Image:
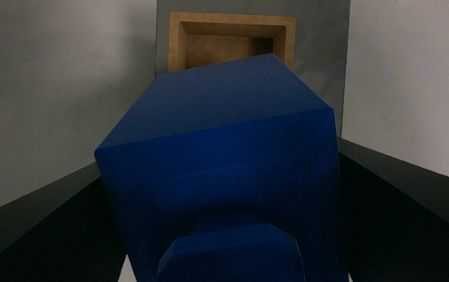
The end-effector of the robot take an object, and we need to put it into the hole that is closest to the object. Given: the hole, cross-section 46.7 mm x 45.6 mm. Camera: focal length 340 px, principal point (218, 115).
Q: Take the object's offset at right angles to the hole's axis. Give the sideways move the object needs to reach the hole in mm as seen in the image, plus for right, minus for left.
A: +2.7 mm
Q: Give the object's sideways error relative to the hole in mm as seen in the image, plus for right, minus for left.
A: -2.7 mm
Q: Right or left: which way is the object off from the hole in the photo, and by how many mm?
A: Left, 2.7 mm
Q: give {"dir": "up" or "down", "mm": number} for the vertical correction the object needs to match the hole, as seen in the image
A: {"dir": "up", "mm": 17.5}
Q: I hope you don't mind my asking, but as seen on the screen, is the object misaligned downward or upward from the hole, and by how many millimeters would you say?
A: Downward, 17.5 mm
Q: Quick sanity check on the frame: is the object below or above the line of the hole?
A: Below
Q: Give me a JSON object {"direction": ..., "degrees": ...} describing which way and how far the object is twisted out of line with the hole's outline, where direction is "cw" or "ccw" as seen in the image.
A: {"direction": "ccw", "degrees": 13}
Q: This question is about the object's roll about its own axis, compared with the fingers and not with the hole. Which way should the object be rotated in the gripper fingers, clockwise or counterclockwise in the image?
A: Clockwise
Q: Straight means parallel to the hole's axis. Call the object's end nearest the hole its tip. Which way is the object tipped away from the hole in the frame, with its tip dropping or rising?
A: rising
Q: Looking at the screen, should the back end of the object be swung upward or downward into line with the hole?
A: upward
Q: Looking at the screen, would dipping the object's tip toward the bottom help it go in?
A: Yes
